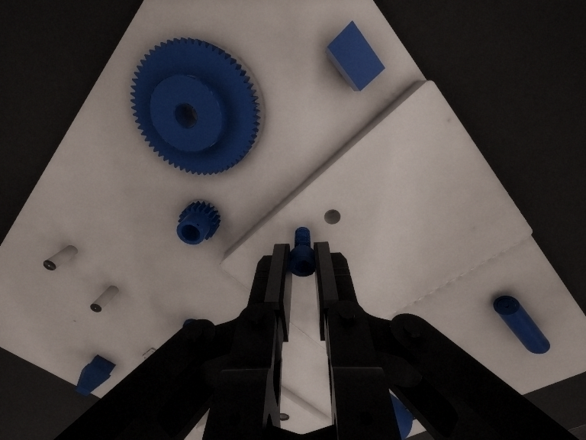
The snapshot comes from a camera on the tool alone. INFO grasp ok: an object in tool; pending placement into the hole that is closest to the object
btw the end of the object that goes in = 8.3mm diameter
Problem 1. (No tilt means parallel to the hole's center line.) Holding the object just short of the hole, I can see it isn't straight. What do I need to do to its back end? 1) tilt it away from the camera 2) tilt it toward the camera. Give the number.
2
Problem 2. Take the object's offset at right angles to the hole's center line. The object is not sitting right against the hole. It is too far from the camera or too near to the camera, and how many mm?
Too far from the camera, by 5 mm.
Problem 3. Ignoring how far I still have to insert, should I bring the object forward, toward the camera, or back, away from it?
I should bring it forward.
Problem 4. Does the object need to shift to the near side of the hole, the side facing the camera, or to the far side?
near
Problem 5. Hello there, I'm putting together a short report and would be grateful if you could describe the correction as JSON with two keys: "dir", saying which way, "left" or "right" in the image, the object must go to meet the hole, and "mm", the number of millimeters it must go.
{"dir": "right", "mm": 17}
